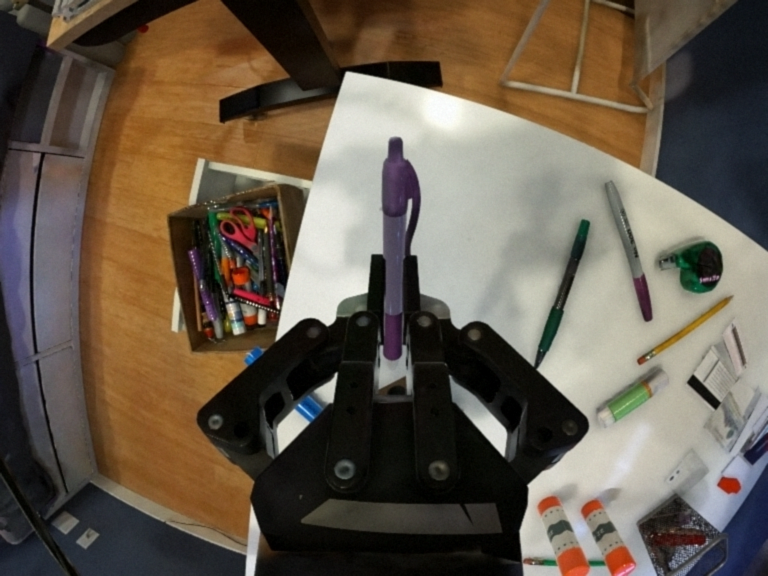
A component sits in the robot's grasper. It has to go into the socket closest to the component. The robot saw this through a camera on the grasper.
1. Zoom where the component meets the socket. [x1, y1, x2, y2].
[350, 320, 480, 450]
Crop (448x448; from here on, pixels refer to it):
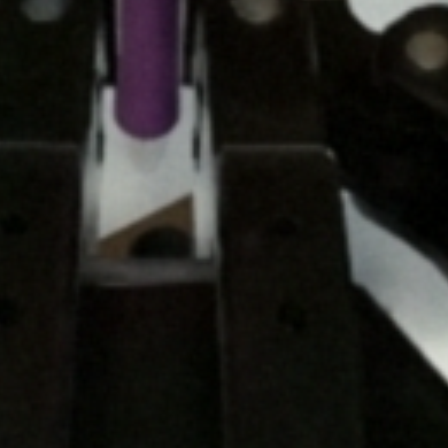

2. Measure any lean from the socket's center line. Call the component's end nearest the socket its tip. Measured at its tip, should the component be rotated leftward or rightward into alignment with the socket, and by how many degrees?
Rightward, 5°

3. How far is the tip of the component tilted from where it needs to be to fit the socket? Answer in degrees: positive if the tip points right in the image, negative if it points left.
-5°

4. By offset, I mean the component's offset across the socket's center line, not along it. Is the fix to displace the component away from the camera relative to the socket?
Yes

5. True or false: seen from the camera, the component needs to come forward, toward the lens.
False

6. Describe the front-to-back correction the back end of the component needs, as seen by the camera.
Leaning away from the camera

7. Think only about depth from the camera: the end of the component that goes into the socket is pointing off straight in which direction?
Away from the camera
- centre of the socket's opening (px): (162, 251)
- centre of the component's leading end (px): (145, 165)
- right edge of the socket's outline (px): (193, 246)
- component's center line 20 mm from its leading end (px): (147, 97)
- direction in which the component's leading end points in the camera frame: [0.01, 0.75, 0.67]
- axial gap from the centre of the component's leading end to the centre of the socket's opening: 28.5 mm
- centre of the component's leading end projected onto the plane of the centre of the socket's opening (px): (159, 261)
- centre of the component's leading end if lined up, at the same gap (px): (148, 155)
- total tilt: 9°
